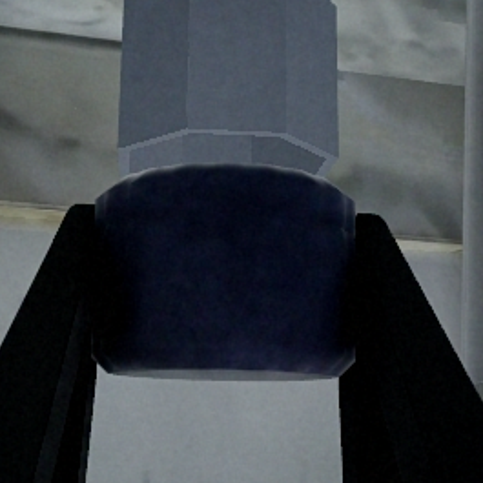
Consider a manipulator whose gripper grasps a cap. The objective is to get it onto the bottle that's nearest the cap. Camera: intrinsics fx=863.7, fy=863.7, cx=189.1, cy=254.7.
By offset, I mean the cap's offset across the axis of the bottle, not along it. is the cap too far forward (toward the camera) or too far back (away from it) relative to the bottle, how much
too far back, 4.3 mm
